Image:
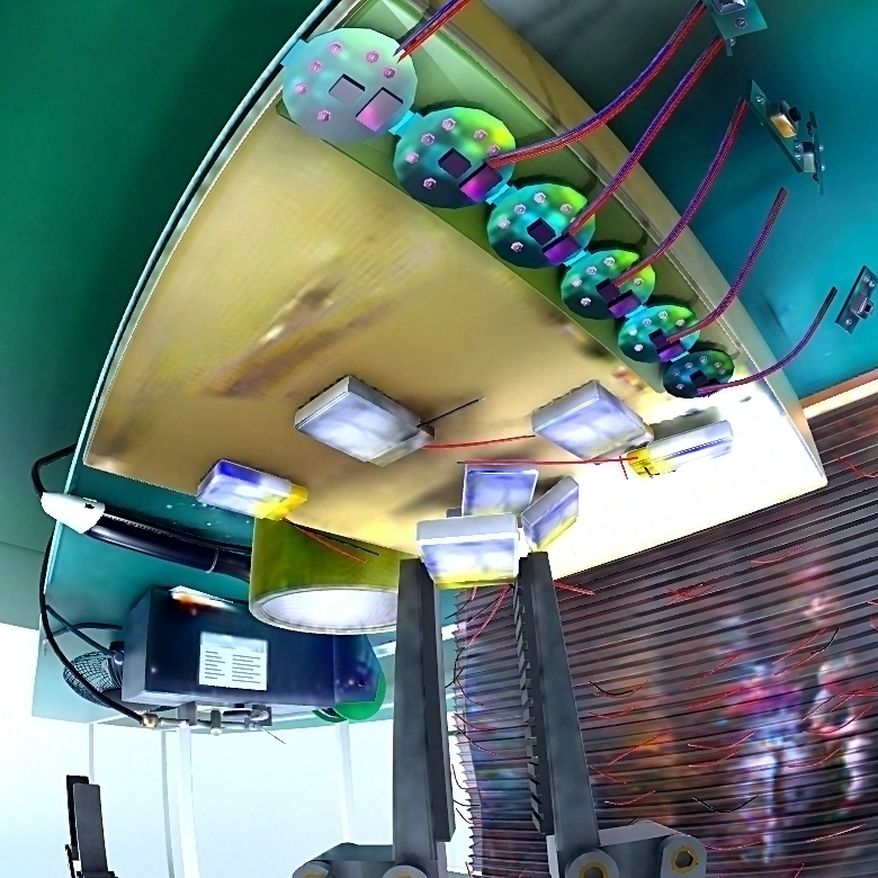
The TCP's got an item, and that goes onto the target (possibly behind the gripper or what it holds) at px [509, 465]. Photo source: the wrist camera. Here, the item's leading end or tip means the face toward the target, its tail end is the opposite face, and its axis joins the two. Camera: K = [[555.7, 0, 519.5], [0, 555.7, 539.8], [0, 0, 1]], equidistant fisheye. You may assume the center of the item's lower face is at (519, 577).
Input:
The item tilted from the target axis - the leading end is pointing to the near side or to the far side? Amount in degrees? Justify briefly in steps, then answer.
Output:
If it were straight, the item would be seen about 73° from end-on
It's seen about 70° from end-on
Its tail end leans 73 - 70 = 3° to the near side, so its leading end points to the far side
Answer: 3 deg to the far side

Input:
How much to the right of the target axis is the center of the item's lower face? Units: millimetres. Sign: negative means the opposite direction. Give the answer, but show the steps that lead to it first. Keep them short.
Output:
Leading end at (519, 577), target at (509, 465)
Gap along the axis ≈ 33.5 mm
Pushed straight on, it lands at (507, 464)
Its miss has a component of 1.1 px left
Scale that way ≈ 3.52 px/mm
Offset = 1.1 / 3.52 = 0.3 mm
Answer: -0.3

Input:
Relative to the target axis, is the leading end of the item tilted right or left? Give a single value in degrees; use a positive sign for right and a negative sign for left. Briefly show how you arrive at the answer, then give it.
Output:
Leading end at (519, 577)
10 mm back along its center line: (522, 613)
If it were straight, that would be at (523, 614)
The difference has a component of 0.2 px left
At about 3.92 px/mm, that's 0.2 / 3.92 = 0.1 mm
Its tail end leans asin(0.1 / 10) = 1° that way, so its leading end points right
Answer: 1
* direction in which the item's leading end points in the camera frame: [-0.09, -0.91, 0.41]
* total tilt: 3 deg
